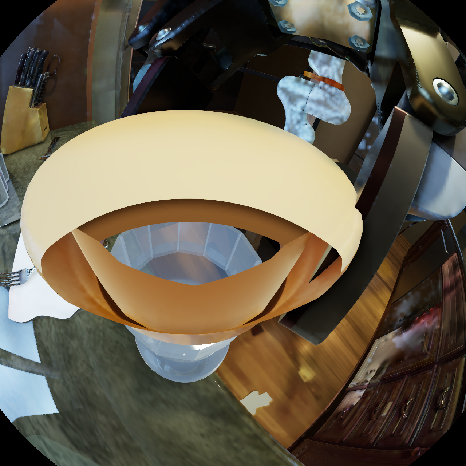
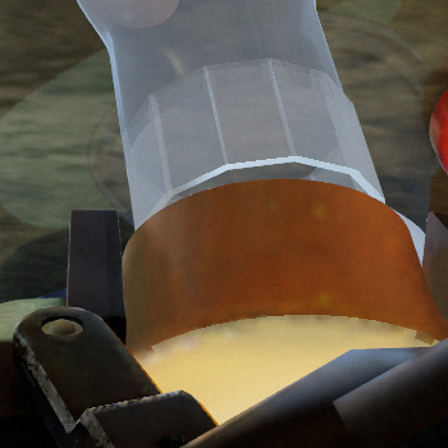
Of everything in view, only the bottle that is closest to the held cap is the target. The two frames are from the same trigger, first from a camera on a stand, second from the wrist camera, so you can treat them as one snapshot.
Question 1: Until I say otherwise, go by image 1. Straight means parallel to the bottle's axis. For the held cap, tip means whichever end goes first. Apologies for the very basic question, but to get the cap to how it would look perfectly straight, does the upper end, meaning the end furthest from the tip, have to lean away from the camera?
No
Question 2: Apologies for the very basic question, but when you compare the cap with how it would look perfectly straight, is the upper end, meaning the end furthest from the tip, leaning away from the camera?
Yes
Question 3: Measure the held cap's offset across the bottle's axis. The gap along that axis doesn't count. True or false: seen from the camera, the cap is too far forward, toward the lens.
False
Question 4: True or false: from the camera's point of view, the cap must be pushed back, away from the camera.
False
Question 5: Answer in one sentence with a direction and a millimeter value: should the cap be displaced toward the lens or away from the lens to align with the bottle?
It should be displaced 1.6 mm toward the lens.
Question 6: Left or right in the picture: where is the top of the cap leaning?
Left
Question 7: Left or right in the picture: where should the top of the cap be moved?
Right
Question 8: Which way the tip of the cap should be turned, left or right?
It should be turned to the left.
